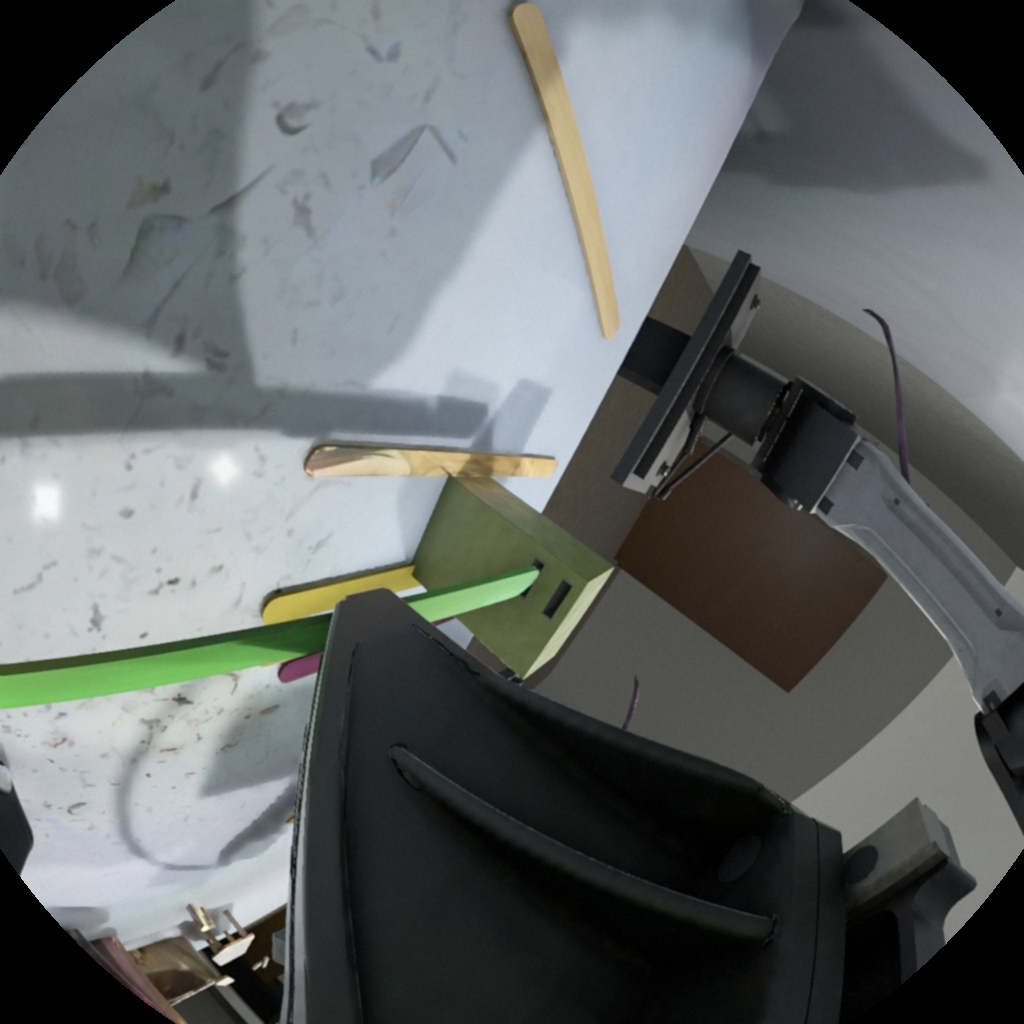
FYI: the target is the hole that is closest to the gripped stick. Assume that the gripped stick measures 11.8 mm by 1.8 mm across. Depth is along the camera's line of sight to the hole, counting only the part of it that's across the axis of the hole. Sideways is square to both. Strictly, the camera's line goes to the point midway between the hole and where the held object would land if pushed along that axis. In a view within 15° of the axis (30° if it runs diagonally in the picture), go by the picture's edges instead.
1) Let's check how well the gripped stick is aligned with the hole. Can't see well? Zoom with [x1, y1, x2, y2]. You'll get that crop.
[410, 510, 600, 700]
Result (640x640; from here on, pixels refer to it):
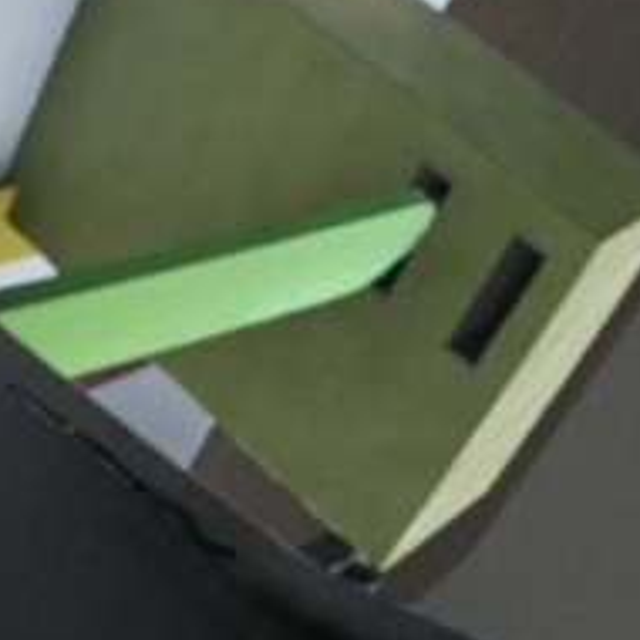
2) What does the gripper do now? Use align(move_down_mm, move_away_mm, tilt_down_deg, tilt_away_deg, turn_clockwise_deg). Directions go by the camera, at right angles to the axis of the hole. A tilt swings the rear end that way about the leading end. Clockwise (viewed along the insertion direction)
align(-0.3, 2.9, 4, -2, -10)
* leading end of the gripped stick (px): (407, 233)
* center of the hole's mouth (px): (404, 230)
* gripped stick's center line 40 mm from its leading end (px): (89, 320)
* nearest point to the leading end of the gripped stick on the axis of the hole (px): (380, 240)
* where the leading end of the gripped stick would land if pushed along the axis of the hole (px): (430, 223)
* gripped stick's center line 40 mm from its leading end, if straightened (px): (115, 352)
